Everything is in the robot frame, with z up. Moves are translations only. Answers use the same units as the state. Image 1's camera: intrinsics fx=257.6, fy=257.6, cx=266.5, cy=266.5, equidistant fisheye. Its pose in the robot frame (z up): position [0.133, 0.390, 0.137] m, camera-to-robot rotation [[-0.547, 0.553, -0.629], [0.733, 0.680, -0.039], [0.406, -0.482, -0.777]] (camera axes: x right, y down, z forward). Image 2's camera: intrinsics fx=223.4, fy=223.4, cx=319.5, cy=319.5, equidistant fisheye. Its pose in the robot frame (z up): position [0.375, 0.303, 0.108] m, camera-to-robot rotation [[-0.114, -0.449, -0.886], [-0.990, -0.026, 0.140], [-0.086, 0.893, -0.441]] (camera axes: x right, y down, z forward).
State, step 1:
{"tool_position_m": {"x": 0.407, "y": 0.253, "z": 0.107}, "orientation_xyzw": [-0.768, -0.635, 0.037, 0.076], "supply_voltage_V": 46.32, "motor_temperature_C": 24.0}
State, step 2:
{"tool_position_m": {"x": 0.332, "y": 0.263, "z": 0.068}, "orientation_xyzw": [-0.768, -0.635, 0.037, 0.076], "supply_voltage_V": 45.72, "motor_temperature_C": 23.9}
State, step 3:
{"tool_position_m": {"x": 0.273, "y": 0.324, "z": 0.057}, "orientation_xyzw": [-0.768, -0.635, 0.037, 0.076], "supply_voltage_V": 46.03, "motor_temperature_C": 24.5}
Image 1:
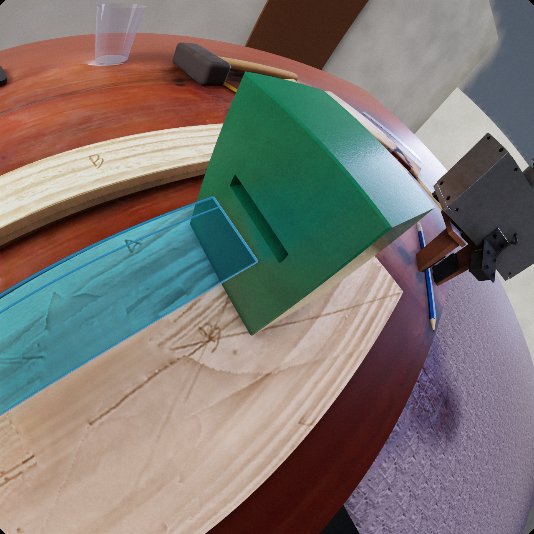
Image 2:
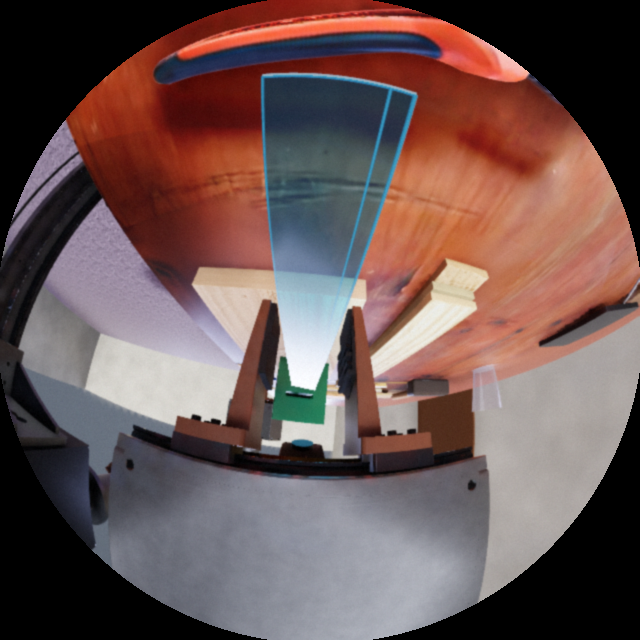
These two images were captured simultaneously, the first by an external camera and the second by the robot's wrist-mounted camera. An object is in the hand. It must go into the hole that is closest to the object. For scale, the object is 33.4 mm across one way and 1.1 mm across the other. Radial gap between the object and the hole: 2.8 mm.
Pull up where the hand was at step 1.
{"x": 0.407, "y": 0.253, "z": 0.107}
